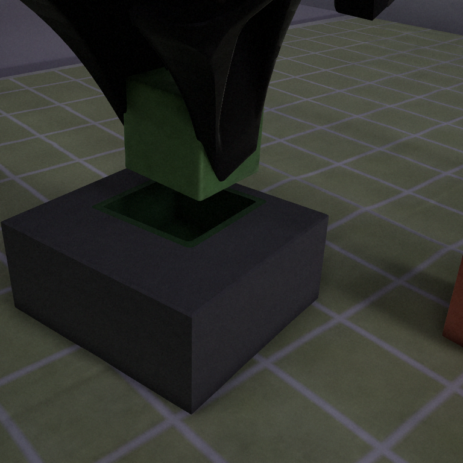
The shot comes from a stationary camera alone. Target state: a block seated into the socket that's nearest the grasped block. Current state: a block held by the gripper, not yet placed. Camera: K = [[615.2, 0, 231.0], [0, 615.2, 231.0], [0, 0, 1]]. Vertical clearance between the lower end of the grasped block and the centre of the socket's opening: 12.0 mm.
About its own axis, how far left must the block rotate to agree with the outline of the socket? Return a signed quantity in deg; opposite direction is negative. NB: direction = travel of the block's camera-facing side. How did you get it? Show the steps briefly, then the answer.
Across its lower end, its midline runs from (157, 153) to (231, 185)
Matched to the socket, that would run from (156, 153) to (231, 185)
So it's rolled about 1° left
So: -1

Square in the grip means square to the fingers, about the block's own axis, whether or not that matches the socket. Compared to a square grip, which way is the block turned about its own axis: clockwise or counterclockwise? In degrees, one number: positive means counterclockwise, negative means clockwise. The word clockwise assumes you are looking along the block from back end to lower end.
-1

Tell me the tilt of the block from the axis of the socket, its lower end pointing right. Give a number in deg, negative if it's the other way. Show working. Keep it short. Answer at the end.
Lower end at (193, 168)
10 mm back along its center line: (194, 143)
If it were straight, that would be at (193, 143)
The difference has a component of 1.4 px right
At about 2.8 px/mm, that's 1.4 / 2.8 = 0.5 mm
Its back end leans asin(0.5 / 10) = 3° that way, so its lower end points left
So: -3

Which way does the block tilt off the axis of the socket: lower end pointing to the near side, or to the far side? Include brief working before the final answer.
Lower end at (193, 168)
10 mm back along its center line: (194, 143)
If it were straight, that would be at (193, 143)
The difference has a component of 0.4 px to the near side
At about 1.03 px/mm, that's 0.4 / 1.03 = 0.4 mm
Its back end leans asin(0.4 / 10) = 2° that way, so its lower end points to the far side
So: far side

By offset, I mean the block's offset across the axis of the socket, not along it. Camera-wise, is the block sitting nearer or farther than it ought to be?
farther

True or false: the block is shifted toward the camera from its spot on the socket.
False
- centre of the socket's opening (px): (181, 203)
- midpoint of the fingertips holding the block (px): (200, 146)
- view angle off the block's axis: 64 deg
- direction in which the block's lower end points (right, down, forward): [-0.09, 0.85, 0.52]
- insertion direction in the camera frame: [-0.04, 0.87, 0.49]
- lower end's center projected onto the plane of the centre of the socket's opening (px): (192, 198)
